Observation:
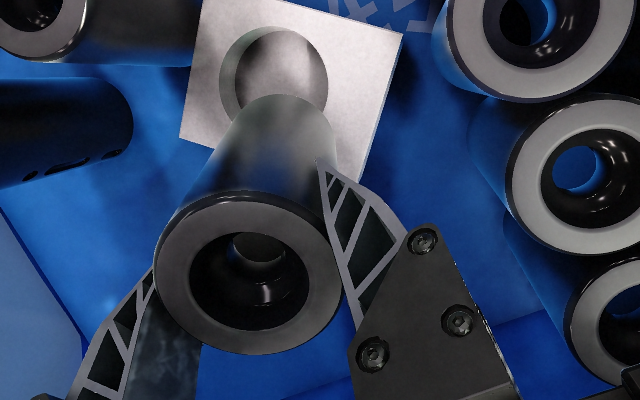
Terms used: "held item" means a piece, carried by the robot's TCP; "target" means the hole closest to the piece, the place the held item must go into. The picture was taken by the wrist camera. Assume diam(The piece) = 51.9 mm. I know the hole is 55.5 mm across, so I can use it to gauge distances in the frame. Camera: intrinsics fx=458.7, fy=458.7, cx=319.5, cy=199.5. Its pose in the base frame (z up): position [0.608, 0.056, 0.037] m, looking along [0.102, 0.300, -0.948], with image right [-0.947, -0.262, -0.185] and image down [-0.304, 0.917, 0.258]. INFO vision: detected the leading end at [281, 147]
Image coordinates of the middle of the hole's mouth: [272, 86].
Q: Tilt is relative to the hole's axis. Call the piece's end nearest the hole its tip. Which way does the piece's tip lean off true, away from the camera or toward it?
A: Away
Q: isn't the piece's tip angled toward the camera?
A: no
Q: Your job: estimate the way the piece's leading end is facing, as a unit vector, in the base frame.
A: [0.22, -0.12, -0.97]
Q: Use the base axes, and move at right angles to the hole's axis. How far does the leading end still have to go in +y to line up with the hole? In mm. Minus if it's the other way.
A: -25
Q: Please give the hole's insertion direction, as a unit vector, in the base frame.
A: [0.00, 0.00, -1.00]
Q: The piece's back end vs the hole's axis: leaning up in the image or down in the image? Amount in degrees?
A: down, 12.8°
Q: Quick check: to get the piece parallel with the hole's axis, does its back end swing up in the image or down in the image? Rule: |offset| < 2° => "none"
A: up
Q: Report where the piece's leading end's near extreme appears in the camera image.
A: [332, 130]
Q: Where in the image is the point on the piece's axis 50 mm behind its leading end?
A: [271, 189]
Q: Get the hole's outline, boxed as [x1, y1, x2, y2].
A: [218, 26, 328, 143]
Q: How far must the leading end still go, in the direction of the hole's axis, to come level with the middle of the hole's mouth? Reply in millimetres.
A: 9 mm
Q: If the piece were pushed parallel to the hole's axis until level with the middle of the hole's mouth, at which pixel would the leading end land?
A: [286, 144]
